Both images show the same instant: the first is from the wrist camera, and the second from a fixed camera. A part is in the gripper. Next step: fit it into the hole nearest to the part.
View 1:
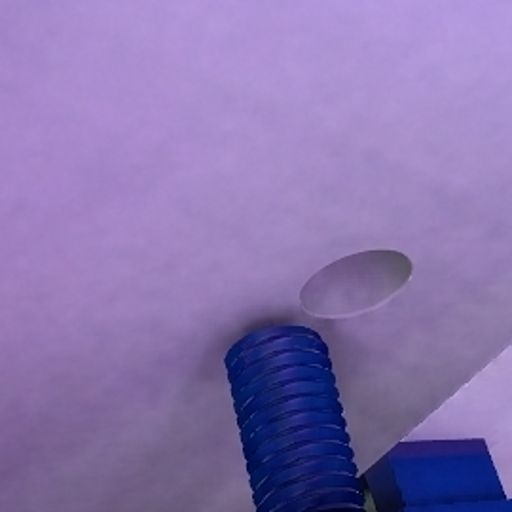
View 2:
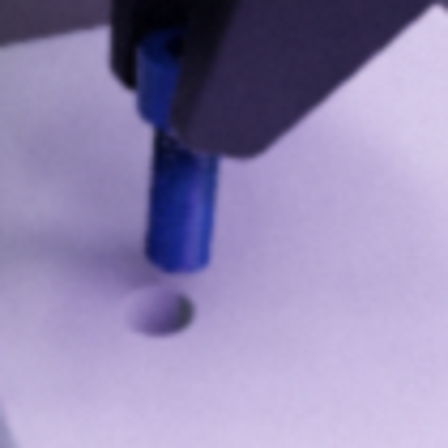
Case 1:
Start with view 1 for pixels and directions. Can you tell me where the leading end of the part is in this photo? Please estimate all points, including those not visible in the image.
(275, 351)

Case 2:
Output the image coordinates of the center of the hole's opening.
(356, 286)

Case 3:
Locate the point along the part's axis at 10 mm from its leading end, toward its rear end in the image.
(303, 465)

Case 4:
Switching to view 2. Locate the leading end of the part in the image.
(177, 257)

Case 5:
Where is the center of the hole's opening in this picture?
(156, 310)

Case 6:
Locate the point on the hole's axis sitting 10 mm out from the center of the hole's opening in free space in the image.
(158, 243)

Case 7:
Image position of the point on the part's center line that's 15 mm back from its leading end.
(184, 151)

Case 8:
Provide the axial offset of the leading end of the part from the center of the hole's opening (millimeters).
2.6 mm

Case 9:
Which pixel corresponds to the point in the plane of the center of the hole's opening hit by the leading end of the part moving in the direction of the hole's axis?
(176, 274)

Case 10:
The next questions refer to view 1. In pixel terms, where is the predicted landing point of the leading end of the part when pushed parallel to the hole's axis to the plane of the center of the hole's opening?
(266, 323)

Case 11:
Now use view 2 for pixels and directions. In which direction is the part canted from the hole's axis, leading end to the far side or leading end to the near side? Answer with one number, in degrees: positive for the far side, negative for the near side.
-3

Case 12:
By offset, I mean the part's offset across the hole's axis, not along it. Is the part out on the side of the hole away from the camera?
Yes

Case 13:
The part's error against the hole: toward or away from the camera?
Away

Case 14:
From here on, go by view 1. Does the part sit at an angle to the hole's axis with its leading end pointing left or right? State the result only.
right

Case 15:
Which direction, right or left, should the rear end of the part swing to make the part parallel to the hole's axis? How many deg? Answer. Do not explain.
right, 3°
